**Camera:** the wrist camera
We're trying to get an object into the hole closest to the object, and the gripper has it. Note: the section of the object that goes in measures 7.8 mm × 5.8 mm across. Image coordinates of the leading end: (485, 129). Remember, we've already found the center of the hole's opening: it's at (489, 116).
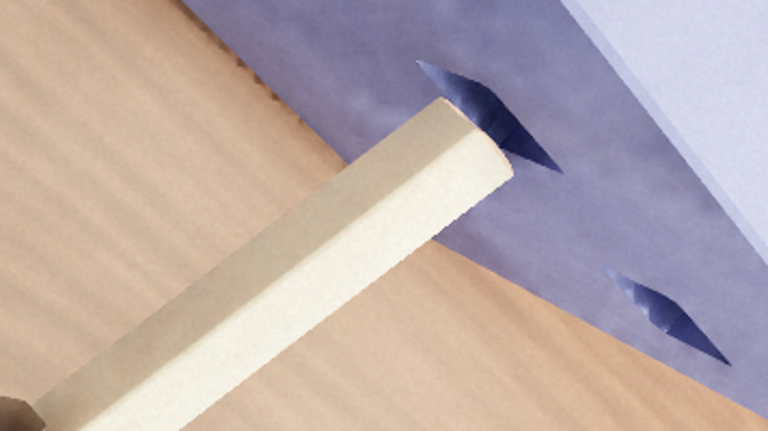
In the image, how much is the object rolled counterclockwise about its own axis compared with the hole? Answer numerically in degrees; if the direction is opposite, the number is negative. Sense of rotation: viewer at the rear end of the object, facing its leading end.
-15
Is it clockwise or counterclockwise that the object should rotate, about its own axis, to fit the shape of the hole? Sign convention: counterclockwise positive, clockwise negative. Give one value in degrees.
15
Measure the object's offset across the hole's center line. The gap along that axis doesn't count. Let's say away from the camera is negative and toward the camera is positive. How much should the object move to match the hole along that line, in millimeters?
-5 mm
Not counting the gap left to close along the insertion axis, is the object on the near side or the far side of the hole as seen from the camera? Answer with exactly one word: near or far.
near
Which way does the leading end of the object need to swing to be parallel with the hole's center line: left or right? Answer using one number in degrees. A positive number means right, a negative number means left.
-13
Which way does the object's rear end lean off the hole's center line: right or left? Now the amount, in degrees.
13° left
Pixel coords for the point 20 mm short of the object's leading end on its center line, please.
(291, 282)
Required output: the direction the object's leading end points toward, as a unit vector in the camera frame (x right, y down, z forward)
[0.79, -0.62, 0.06]
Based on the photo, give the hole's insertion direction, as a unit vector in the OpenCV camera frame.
[0.62, -0.78, 0.08]
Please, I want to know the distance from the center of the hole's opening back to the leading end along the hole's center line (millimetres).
2
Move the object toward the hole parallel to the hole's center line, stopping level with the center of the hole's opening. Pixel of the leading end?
(501, 109)
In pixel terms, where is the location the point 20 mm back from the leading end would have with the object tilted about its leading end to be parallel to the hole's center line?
(331, 322)
